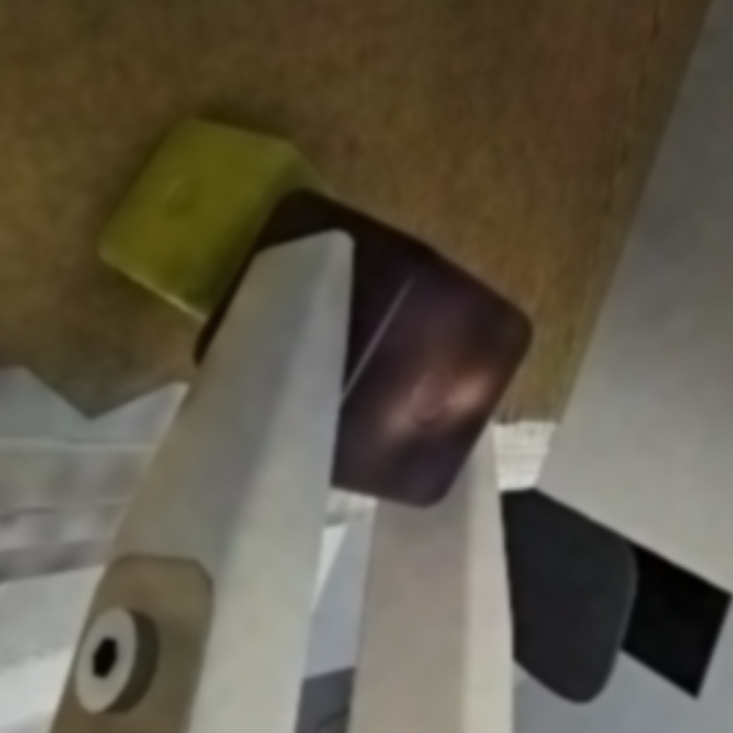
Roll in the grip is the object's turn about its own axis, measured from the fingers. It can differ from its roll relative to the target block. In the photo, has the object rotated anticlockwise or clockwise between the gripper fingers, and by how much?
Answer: It has rotated 8° anticlockwise between the fingers.

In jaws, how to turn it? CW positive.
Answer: +8°

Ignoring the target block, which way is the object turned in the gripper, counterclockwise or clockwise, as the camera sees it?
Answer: It's turned counterclockwise in the gripper.

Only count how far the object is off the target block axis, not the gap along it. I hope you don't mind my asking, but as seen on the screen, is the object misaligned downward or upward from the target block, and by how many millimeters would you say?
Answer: Downward, 6.0 mm

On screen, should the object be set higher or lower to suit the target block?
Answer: higher

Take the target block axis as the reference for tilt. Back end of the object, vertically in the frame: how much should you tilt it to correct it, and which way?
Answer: 7°, up

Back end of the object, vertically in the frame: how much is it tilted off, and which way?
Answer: 7°, down

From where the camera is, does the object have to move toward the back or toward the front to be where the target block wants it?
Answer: back

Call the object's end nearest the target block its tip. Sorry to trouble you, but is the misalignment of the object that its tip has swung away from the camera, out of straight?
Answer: Yes

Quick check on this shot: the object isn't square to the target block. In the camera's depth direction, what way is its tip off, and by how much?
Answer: Away from the camera, 9°

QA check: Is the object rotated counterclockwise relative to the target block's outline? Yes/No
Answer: Yes
